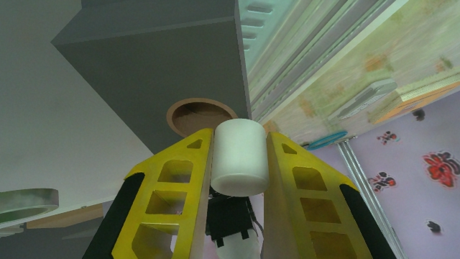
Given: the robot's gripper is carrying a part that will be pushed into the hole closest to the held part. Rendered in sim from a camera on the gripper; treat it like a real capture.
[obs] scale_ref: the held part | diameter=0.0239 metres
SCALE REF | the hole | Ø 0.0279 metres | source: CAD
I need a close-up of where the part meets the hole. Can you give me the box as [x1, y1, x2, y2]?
[110, 10, 340, 240]
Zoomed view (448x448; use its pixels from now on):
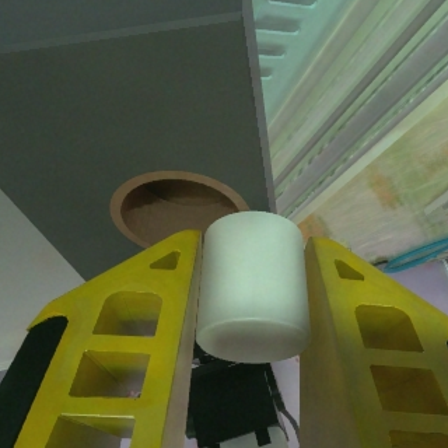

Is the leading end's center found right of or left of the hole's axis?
Right

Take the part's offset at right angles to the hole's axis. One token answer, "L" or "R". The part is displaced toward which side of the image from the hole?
R

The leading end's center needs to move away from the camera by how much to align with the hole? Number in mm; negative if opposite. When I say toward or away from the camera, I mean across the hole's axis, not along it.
-5.8
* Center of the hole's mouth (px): (181, 220)
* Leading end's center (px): (253, 242)
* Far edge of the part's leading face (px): (248, 267)
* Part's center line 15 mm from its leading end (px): (253, 297)
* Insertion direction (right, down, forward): [0.04, -0.81, 0.58]
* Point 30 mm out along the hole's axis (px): (163, 346)
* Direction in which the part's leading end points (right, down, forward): [0.03, -0.81, 0.59]
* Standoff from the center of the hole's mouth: 0.7 mm
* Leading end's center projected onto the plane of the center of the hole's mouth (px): (253, 239)
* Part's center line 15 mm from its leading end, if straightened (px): (252, 297)
